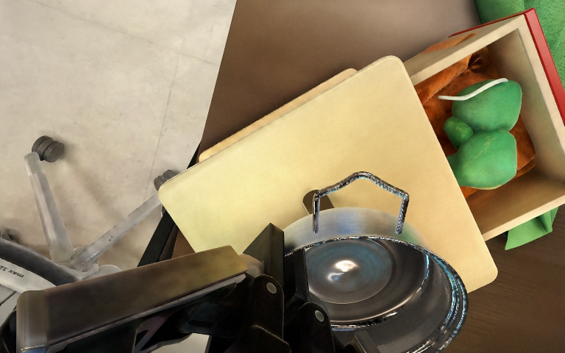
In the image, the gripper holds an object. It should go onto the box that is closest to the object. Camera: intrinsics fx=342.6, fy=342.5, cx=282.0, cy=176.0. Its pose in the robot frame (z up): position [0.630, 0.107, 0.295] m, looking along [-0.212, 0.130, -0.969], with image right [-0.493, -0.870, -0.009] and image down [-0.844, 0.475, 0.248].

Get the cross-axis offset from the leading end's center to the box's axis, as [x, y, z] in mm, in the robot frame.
[11.6, -1.9, 0.0]
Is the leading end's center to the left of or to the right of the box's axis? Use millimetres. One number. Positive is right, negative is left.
0.4
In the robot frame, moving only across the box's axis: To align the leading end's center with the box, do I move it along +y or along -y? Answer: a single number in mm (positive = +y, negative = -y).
-1.9
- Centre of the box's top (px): x=332, y=235
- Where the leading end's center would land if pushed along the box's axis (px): x=338, y=253
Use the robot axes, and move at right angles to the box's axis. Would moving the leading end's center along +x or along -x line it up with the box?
+x
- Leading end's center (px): x=344, y=271
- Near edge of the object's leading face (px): x=321, y=209
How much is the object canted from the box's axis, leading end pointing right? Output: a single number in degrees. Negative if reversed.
6.2
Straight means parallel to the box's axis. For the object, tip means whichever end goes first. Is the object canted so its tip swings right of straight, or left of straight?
Right
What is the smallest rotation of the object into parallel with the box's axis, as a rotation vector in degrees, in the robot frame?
[9, 14, 0]
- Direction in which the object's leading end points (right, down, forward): [0.03, -0.51, 0.86]
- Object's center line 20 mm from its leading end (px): x=349, y=302
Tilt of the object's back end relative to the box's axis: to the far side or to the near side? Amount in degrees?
15.4 degrees to the far side
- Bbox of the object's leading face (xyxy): [264, 205, 427, 322]
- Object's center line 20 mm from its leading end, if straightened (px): x=351, y=293
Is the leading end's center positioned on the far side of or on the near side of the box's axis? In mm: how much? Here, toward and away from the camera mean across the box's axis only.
11.7 mm to the far side
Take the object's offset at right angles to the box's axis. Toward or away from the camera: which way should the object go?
Toward the camera
